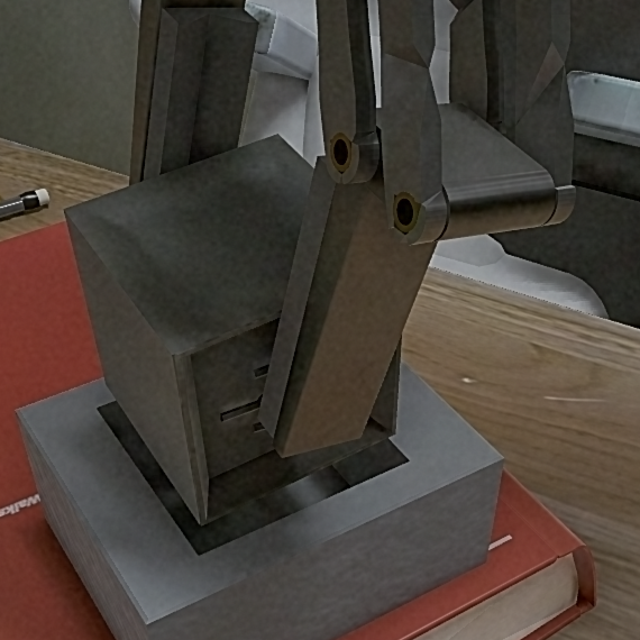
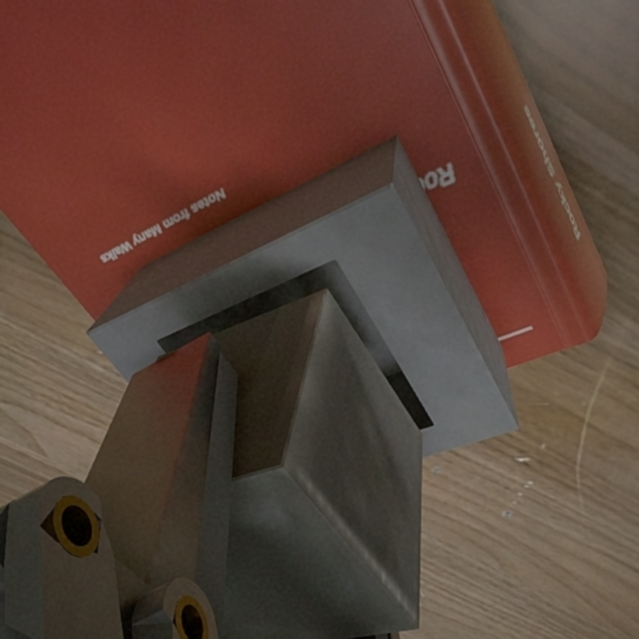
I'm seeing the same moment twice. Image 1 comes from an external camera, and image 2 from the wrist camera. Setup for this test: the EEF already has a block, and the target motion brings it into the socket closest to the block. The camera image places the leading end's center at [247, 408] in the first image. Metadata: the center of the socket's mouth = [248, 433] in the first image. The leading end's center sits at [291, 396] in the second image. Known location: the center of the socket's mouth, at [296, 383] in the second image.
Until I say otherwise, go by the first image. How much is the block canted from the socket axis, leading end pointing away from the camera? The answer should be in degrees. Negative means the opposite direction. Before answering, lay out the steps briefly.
Leading end at [247, 408]
50 mm back along its center line: [231, 248]
If it were straight, that would be at [235, 237]
The difference has a component of 10.5 px nearer to the camera
At about 2.6 px/mm, that's 10.5 / 2.6 = 4.0 mm
Its back end leans asin(4.0 / 50) = 5° that way, so its leading end points further from the camera
Final answer: 5
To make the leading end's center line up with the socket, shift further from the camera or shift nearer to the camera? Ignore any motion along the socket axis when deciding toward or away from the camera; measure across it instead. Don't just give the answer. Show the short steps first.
The first image: leading end at [247, 408], socket at [248, 433]
The second image: leading end at [291, 396], socket at [296, 383]
Let g be the gap along the axis, d the offset away from the first image's camera, and s the offset to the right in the first image
s ≈ 0.1 mm
In the first image it looks 6.4 mm out along the axis: 0.73 g + 0.69 d = 6.4
In the second image it looks 3.8 mm out along the axis: 0.63 g - 0.74 d - 0.23 s = 3.8
Solving: g = 7.6 mm, d = 1.3 mm
Final answer: Nearer
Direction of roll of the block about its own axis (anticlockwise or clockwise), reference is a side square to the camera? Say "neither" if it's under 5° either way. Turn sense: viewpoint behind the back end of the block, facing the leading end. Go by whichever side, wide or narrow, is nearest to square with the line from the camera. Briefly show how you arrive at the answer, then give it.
Across its leading end, its midline runs from [150, 451] to [338, 368]
Square to the camera, that would run from [139, 418] to [353, 398]
So it's rolled about 25° anticlockwise
Final answer: Anticlockwise
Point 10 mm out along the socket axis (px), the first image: [246, 404]
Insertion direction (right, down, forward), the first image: [0.00, 0.69, 0.72]
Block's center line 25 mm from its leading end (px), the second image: [272, 467]
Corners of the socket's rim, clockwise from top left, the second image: [156, 340], [335, 258], [434, 425], [266, 479]
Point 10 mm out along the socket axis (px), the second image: [290, 405]
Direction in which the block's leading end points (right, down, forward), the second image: [0.15, -0.59, 0.79]
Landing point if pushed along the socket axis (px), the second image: [296, 379]
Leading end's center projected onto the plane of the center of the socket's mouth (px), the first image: [248, 430]
